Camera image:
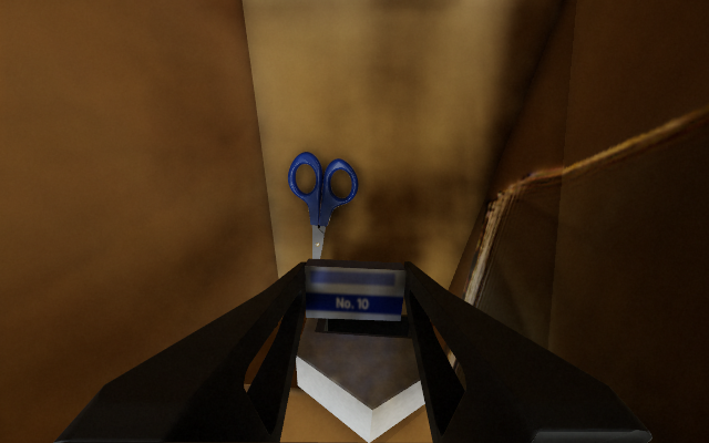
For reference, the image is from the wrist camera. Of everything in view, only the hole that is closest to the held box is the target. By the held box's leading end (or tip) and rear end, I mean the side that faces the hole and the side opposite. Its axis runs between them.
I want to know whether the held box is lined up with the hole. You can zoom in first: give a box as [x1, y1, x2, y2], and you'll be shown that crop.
[240, 183, 500, 443]
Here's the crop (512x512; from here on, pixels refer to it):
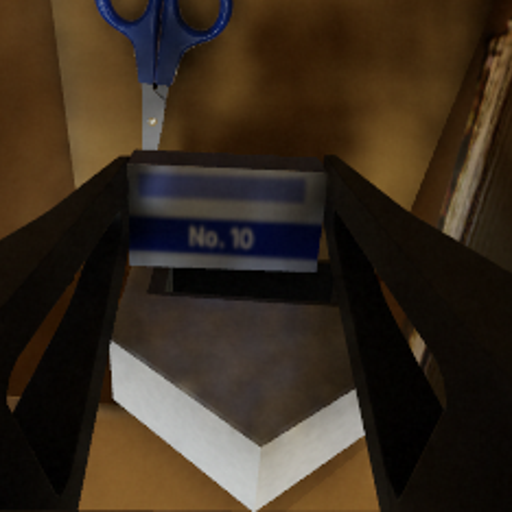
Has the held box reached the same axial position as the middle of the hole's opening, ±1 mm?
No
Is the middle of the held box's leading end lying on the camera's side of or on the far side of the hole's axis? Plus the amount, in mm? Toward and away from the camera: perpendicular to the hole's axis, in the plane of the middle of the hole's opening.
Camera's side, 6.6 mm
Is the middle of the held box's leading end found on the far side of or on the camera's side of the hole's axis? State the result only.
Camera's side
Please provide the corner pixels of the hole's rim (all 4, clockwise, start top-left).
[172, 254], [335, 263], [346, 303], [164, 292]
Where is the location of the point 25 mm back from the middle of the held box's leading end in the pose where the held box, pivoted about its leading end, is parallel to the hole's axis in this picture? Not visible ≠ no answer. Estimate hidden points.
[226, 179]
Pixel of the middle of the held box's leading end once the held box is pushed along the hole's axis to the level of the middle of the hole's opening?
[221, 292]
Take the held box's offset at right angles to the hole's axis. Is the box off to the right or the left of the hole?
It's off to the left.
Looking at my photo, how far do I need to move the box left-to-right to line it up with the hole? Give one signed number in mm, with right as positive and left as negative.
+9.3 mm
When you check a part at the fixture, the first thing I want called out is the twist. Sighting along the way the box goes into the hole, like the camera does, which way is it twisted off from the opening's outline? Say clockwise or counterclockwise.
counterclockwise
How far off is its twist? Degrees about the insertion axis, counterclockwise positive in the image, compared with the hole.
+2
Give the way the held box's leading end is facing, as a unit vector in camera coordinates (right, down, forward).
[-0.05, 0.99, 0.11]
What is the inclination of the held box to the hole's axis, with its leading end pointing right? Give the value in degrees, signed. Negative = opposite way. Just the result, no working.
1
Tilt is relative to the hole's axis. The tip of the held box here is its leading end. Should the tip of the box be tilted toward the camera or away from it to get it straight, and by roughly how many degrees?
Away from the camera, 14°
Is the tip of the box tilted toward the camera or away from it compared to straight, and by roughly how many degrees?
Toward the camera, 14°
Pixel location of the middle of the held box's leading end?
[223, 256]
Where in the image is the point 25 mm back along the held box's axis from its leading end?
[227, 168]
